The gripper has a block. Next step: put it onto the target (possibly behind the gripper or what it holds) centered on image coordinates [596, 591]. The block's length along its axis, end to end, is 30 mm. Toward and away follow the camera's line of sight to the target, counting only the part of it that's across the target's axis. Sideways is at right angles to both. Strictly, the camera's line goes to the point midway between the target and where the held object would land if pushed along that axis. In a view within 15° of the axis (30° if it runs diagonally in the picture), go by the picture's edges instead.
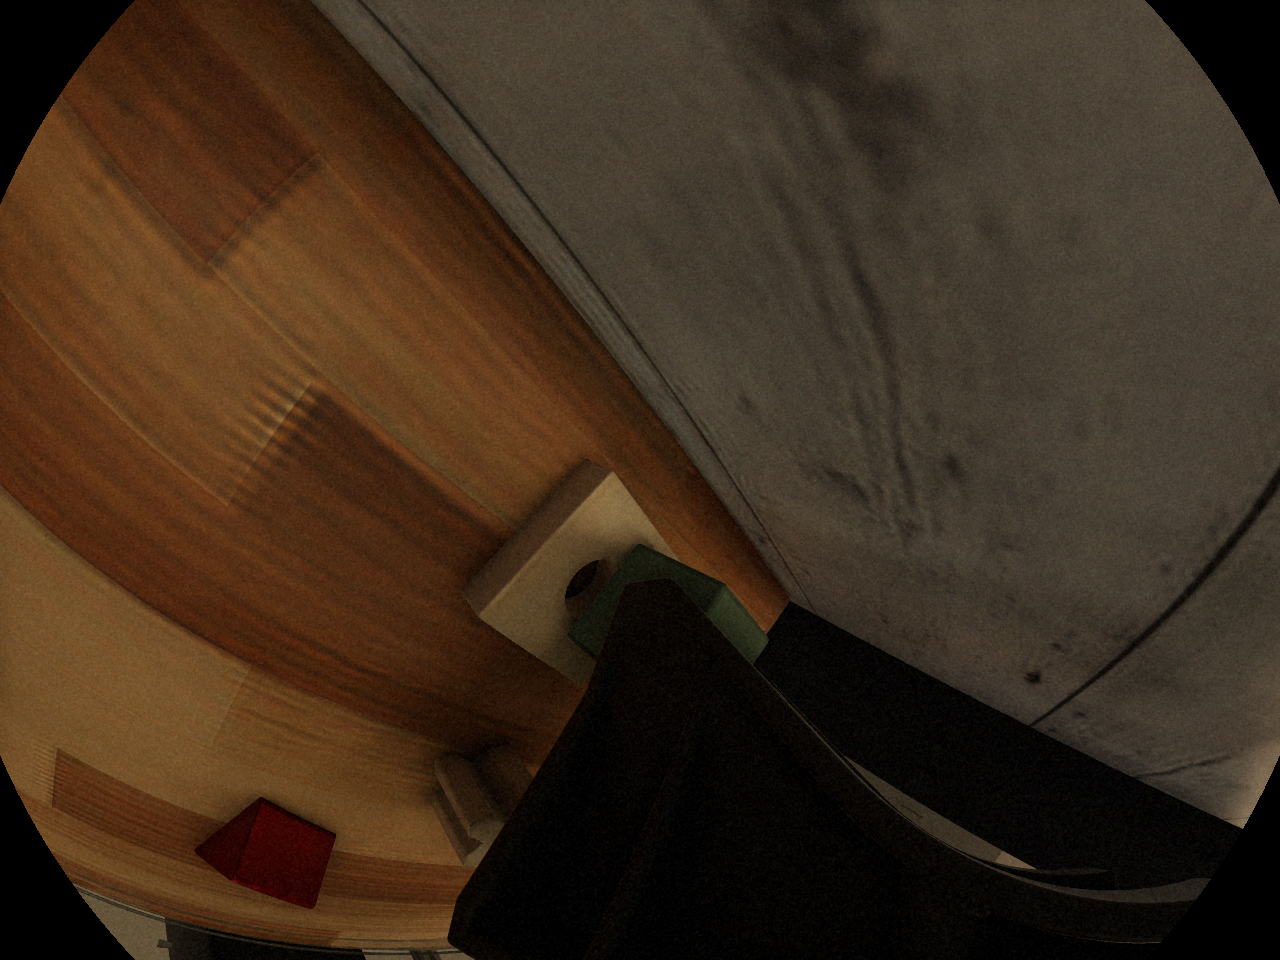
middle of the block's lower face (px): (632, 614)
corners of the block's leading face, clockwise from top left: (637, 540), (690, 596), (628, 678), (562, 634)
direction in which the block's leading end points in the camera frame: [-0.61, -0.20, 0.76]
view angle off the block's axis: 47°
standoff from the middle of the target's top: 2.4 mm
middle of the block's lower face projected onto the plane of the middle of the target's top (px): (627, 610)
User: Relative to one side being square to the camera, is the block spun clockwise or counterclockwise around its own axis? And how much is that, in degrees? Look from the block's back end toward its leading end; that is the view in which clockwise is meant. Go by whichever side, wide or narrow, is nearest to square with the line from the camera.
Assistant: clockwise, 5°
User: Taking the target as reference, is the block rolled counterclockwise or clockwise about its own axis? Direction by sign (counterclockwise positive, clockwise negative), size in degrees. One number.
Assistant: 2
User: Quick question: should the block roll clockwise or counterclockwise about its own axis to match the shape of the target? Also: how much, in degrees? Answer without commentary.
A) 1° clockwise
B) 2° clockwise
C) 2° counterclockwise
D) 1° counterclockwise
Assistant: B
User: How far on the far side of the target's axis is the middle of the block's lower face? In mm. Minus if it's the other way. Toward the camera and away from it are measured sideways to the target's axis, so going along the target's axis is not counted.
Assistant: 13.5
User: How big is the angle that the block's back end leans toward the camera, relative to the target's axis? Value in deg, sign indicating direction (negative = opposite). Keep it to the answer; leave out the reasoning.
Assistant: 4
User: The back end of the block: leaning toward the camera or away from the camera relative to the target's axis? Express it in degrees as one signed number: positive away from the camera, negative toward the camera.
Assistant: -4
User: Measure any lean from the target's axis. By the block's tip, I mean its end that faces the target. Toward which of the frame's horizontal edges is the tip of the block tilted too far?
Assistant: Toward the bottom edge
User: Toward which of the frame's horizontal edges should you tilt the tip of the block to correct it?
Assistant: Toward the top edge
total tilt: 5°
